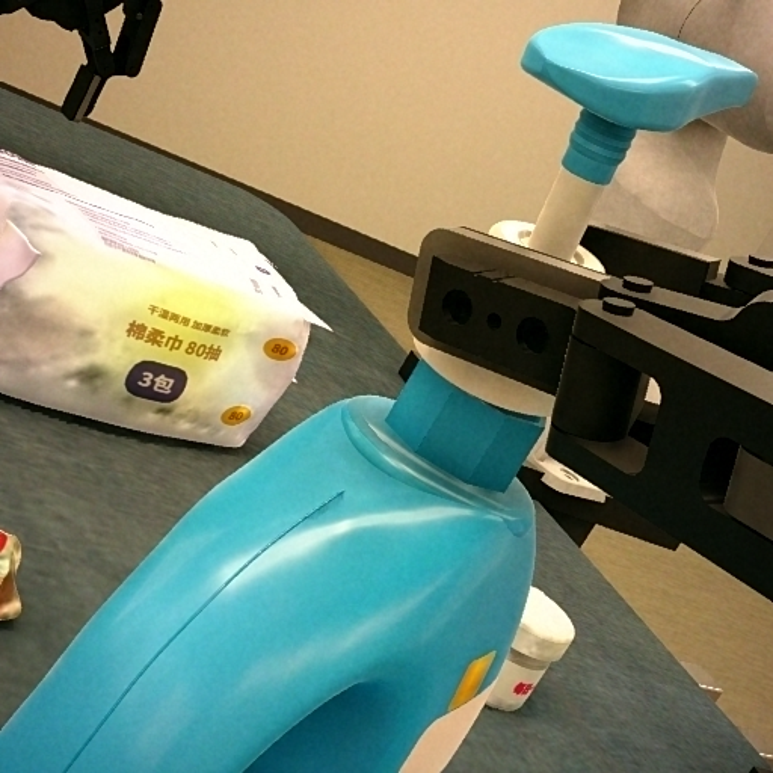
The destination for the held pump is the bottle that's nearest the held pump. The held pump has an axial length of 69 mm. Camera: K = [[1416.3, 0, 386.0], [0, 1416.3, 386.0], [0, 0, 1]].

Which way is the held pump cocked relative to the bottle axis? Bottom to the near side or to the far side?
Far side

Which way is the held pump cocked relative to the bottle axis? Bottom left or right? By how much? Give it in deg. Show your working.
Bottom at (496, 366)
50 mm back along its center line: (601, 139)
If it were straight, that would be at (629, 146)
The difference has a component of 28.0 px left
At about 5.35 px/mm, that's 28.0 / 5.35 = 5.2 mm
Its upper end leans asin(5.2 / 50) = 6° that way, so its bottom points right
=> 6° right

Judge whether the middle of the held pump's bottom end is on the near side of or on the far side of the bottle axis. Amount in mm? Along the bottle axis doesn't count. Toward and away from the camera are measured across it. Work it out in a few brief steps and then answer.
Bottom at (496, 366), bottle at (486, 385)
Gap along the axis ≈ 4.3 mm
Pushed straight on, it lands at (485, 384)
Its miss has a component of 0.3 px to the near side
Scale that way ≈ 1.18 px/mm
Offset = 0.3 / 1.18 = 0.3 mm
=> 0.3 mm to the near side

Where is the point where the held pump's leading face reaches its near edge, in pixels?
(478, 398)

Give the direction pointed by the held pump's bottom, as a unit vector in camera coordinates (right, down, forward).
[-0.35, 0.83, 0.42]

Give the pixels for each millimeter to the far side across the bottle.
1.2

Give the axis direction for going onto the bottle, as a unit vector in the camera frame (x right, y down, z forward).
[-0.49, 0.83, 0.27]
